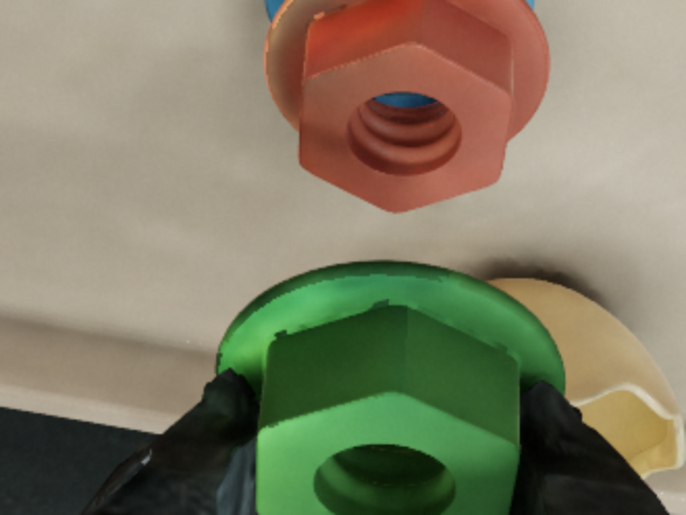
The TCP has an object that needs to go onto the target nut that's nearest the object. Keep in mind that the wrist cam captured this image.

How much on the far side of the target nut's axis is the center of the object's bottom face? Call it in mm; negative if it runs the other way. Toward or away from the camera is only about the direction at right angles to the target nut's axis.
+2.1
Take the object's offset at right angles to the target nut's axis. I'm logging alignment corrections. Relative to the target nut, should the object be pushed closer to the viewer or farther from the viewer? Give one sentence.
It should be pushed closer to the viewer.
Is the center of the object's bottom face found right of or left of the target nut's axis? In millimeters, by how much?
0.3 mm left
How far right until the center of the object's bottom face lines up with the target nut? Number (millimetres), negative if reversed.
+0.3
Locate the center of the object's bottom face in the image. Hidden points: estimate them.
(390, 373)
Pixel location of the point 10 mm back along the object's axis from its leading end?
(385, 458)
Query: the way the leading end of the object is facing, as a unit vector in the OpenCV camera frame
[0.04, -0.64, 0.77]
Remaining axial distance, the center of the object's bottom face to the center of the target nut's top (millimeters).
32.3 mm
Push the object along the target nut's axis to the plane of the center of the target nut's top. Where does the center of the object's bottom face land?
(400, 149)
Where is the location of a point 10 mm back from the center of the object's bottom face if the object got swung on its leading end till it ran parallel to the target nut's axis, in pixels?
(386, 459)
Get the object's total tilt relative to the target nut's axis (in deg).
1
